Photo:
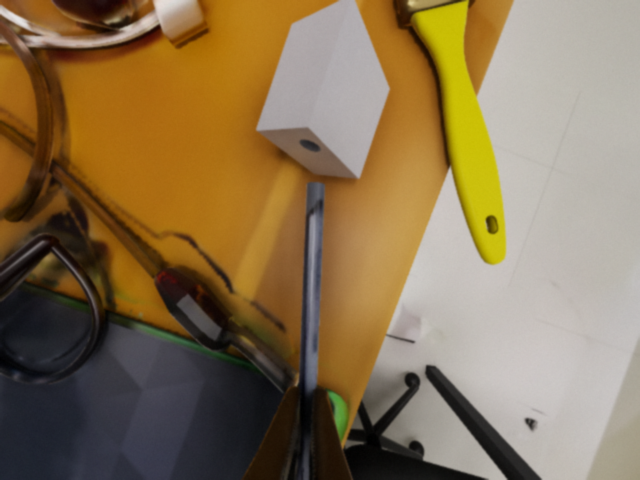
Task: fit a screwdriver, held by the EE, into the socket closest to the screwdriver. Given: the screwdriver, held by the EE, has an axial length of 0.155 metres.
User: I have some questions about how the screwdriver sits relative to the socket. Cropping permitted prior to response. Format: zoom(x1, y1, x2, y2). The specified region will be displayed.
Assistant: zoom(270, 130, 420, 280)
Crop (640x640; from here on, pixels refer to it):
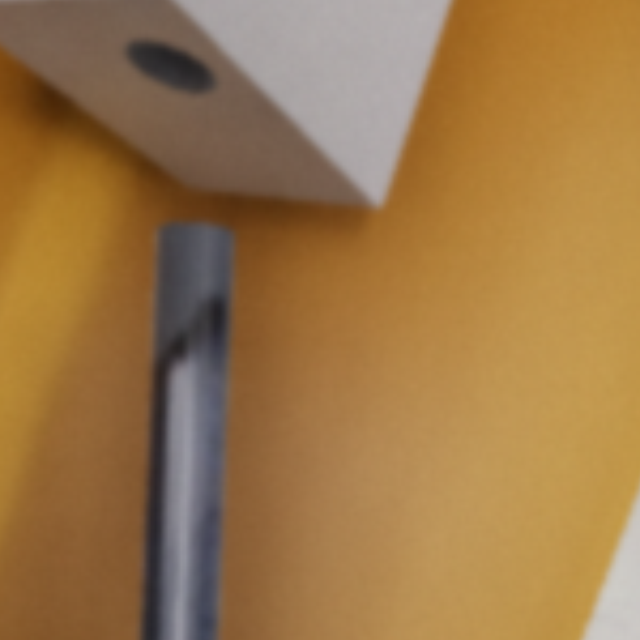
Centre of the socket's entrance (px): (171, 68)
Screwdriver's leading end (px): (195, 232)
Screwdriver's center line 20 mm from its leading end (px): (186, 456)
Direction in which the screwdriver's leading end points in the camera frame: [0.04, -1.00, -0.02]
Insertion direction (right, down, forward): [0.32, -0.95, 0.00]
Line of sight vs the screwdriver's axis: 77°
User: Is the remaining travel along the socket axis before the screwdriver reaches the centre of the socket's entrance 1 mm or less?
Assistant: No
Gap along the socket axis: 13.1 mm
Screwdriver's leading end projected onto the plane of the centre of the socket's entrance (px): (242, 92)
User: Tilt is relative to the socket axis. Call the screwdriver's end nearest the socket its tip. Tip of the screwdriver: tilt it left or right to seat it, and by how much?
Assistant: Right by 16°
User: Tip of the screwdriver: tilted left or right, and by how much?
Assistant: Left by 16°
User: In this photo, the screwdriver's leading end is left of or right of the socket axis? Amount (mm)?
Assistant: 6.6 mm right
